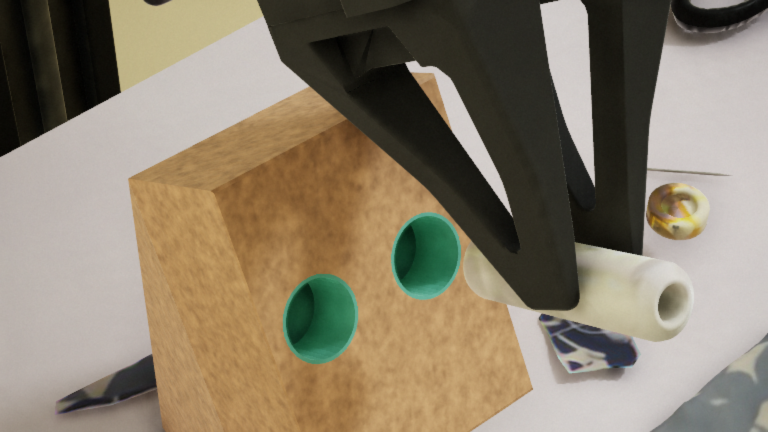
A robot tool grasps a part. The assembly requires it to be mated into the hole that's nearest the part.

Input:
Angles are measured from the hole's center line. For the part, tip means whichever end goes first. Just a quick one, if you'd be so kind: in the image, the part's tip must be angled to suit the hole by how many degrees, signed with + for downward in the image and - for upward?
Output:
+2°
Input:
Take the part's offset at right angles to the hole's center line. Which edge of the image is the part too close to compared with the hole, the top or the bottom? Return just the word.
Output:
top
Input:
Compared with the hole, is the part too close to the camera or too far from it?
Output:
Too close
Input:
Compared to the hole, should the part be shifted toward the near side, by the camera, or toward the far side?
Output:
Toward the far side, 4.4 mm.
